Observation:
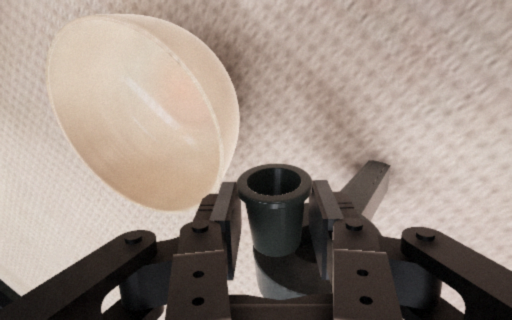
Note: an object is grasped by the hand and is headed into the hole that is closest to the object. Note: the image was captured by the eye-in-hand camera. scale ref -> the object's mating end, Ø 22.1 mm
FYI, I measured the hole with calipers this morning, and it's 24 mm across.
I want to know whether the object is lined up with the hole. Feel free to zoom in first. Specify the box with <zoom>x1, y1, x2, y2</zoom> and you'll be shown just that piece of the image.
<zoom>190, 80, 430, 320</zoom>
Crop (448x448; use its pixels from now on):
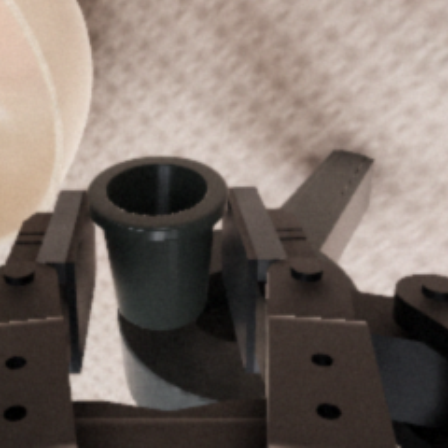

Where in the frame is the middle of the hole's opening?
[238, 303]

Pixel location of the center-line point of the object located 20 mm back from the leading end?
[158, 229]

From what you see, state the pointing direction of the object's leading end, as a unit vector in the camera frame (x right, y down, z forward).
[0.06, 0.89, 0.46]

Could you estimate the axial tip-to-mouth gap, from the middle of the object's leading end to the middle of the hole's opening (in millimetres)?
6

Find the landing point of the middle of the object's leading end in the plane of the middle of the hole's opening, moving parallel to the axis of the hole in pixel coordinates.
[163, 320]

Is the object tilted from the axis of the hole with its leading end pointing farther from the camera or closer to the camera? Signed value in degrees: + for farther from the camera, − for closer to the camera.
-5

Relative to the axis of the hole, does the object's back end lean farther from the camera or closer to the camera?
Farther

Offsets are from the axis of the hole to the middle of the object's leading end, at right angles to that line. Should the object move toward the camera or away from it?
away

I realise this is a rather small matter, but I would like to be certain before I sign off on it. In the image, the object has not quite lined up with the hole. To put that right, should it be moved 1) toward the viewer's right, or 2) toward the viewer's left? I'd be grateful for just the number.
1
